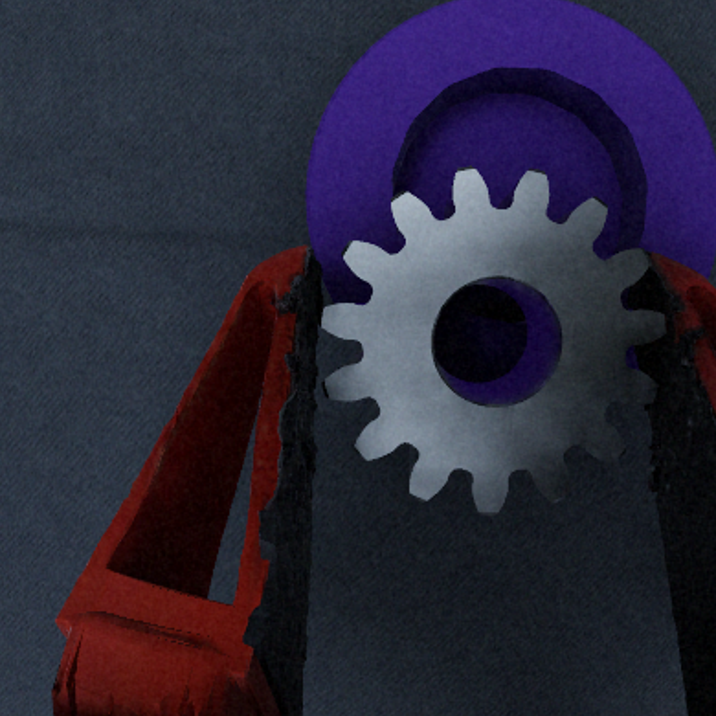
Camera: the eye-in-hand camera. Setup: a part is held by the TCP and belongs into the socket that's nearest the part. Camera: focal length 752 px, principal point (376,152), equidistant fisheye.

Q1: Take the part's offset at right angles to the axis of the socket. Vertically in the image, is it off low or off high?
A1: Low

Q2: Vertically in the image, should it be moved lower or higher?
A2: Higher

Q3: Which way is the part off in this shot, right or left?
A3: It's off to the left.

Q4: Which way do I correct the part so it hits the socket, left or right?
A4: right

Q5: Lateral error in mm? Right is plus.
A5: -8.3 mm
